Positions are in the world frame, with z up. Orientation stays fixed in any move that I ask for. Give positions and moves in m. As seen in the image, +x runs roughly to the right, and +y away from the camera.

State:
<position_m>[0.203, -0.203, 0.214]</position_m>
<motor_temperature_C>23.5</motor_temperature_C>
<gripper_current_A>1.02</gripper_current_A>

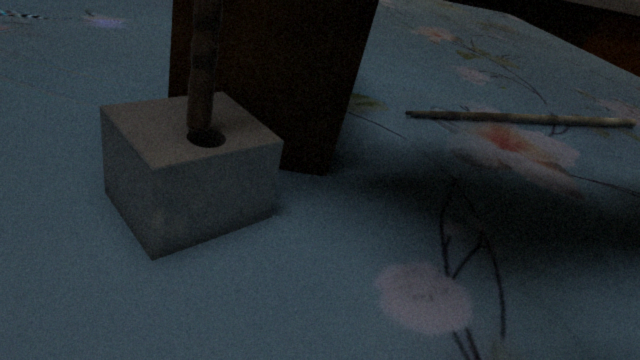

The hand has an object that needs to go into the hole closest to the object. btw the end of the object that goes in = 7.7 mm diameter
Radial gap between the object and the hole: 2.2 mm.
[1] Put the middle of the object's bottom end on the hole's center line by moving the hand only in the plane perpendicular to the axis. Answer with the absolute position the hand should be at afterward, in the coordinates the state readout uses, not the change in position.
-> [0.206, -0.205, 0.214]
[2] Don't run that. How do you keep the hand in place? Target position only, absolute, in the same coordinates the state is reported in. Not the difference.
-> [0.203, -0.203, 0.214]
